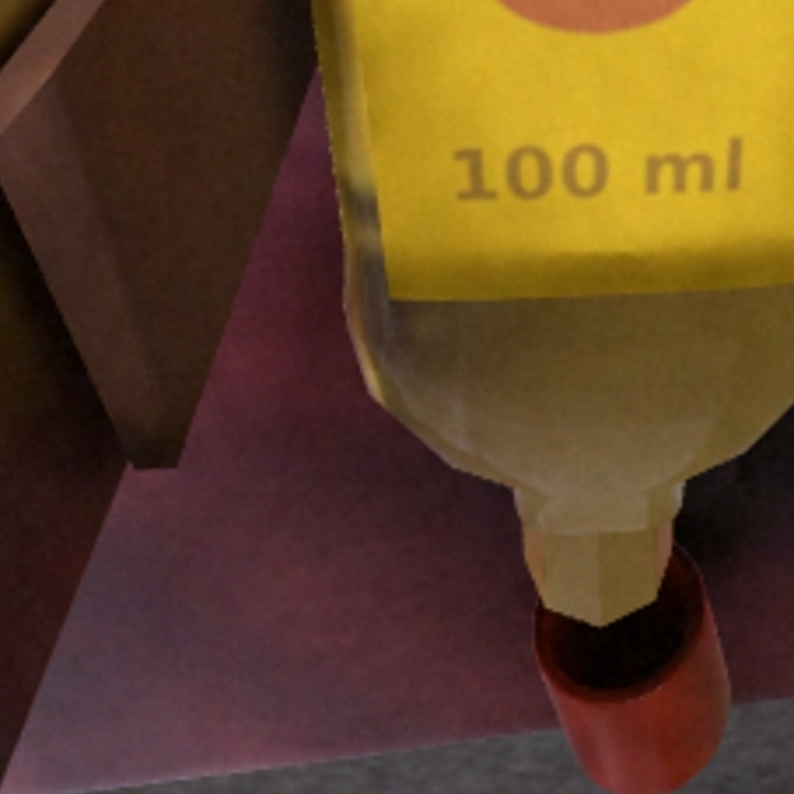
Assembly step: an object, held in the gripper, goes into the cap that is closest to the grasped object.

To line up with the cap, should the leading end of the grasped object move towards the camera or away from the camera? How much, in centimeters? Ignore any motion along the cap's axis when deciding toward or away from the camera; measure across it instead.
0.2 cm away

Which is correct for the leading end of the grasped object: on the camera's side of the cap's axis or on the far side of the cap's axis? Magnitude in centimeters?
0.2 cm to the camera's side

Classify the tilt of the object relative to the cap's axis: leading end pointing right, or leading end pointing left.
Left

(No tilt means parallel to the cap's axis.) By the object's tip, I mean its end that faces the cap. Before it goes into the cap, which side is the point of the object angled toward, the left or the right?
It's angled toward the left.
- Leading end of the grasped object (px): (598, 552)
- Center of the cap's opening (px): (617, 608)
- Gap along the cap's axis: 1.2 cm
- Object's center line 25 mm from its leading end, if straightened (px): (544, 387)
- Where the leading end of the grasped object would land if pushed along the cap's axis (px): (620, 621)
